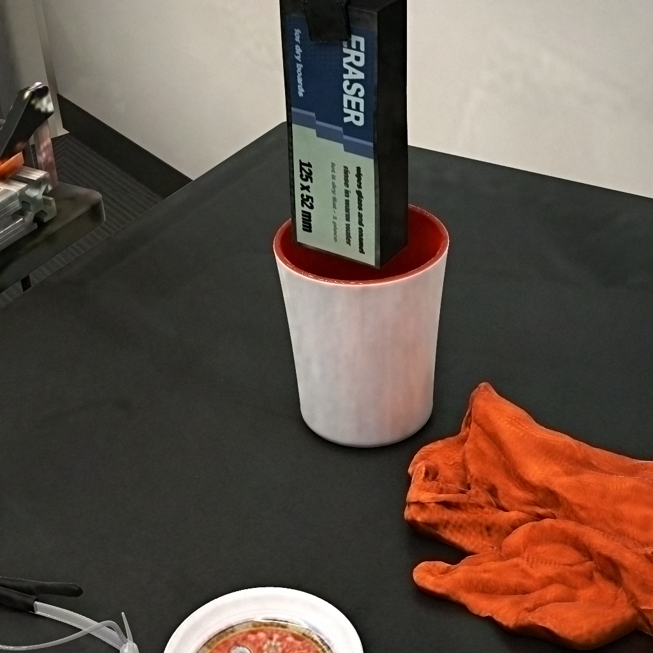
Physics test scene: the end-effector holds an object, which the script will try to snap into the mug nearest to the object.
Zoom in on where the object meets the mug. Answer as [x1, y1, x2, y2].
[120, 0, 510, 390]
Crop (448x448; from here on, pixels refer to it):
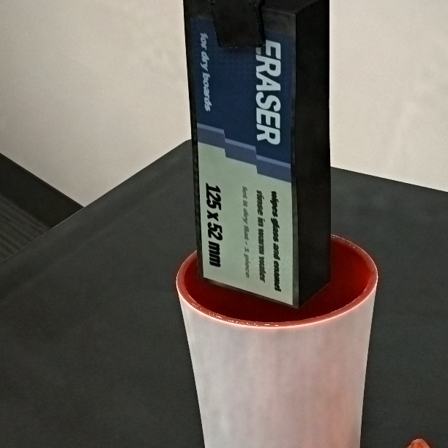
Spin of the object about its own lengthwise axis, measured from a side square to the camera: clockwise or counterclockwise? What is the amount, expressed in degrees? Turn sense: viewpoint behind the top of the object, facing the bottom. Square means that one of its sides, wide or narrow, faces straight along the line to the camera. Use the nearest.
clockwise, 34.2 degrees
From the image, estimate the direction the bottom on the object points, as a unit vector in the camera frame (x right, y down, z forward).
[0.04, 0.83, 0.55]
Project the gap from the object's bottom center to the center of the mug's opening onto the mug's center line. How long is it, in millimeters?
3.1 mm
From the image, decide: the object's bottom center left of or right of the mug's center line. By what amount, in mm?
left, 5.9 mm
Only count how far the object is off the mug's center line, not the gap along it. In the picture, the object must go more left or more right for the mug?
More right
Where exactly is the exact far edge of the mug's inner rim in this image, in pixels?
(274, 229)
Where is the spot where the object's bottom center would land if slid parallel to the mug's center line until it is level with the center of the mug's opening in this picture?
(263, 286)
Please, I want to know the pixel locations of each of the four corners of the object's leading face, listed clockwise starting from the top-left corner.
(194, 279), (232, 252), (333, 281), (297, 311)
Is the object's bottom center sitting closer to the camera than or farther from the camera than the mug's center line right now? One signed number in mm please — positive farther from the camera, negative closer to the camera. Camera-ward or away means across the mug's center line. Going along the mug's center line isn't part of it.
-11.9
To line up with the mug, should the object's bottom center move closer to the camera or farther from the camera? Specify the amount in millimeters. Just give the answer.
farther, 11.9 mm
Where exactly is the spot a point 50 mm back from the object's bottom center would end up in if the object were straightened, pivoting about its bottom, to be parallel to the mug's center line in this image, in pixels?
(259, 177)
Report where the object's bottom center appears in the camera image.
(263, 280)
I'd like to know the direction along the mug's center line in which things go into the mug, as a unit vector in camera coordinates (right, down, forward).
[0.05, 0.84, 0.55]
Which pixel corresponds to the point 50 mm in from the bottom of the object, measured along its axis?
(260, 177)
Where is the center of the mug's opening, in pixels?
(276, 273)
